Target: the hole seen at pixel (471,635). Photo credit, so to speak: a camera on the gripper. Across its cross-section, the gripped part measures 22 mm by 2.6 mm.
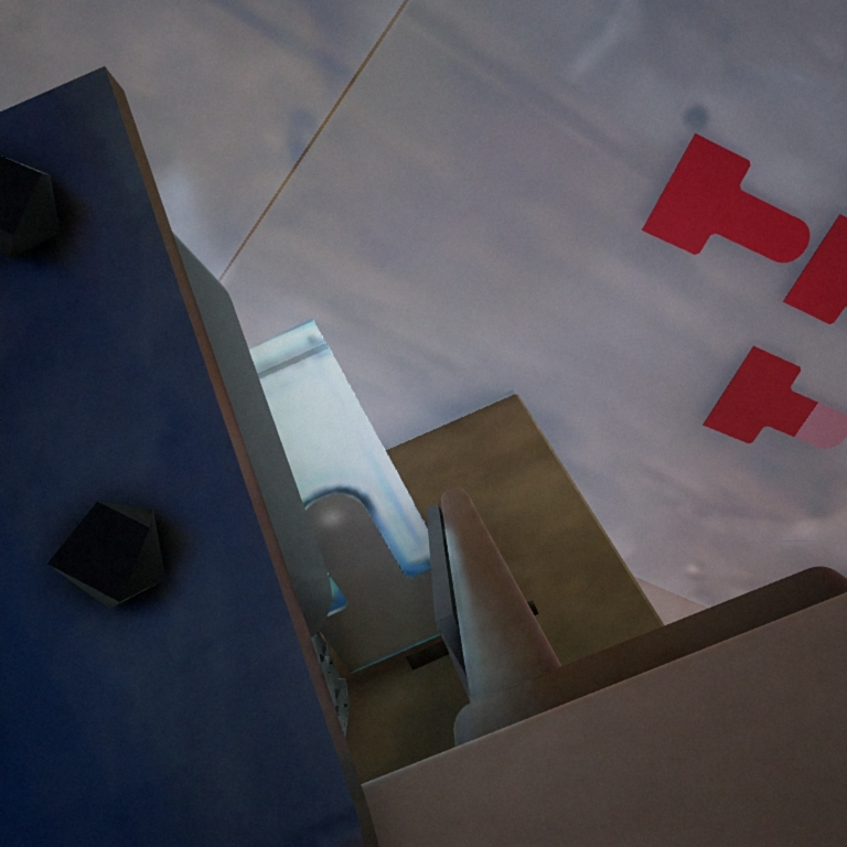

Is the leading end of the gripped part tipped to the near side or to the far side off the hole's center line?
far side
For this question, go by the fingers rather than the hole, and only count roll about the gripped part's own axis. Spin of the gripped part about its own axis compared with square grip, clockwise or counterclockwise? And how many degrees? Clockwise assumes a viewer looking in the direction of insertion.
counterclockwise, 1°
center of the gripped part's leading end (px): (413, 643)
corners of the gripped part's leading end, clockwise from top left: (350, 663), (472, 610), (476, 622), (353, 676)
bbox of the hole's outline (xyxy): [405, 599, 538, 672]
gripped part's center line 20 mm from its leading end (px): (367, 572)
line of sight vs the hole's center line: 50°
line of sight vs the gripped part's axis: 39°
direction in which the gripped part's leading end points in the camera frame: [0.33, 0.68, 0.65]
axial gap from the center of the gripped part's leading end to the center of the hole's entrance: 3.0 mm
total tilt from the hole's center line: 13°
